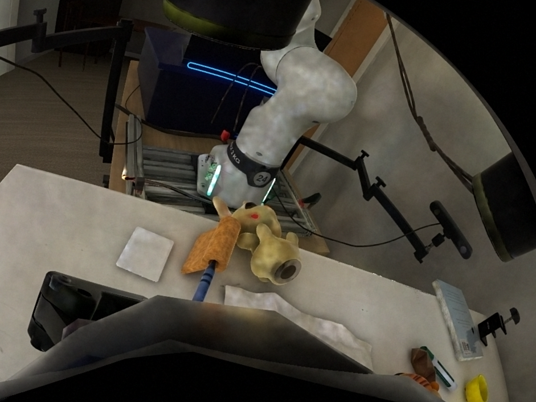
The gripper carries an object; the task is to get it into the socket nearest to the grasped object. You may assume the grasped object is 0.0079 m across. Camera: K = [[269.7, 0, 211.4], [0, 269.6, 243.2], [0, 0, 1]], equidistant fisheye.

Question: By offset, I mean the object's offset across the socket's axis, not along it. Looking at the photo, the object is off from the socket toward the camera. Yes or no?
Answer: Yes
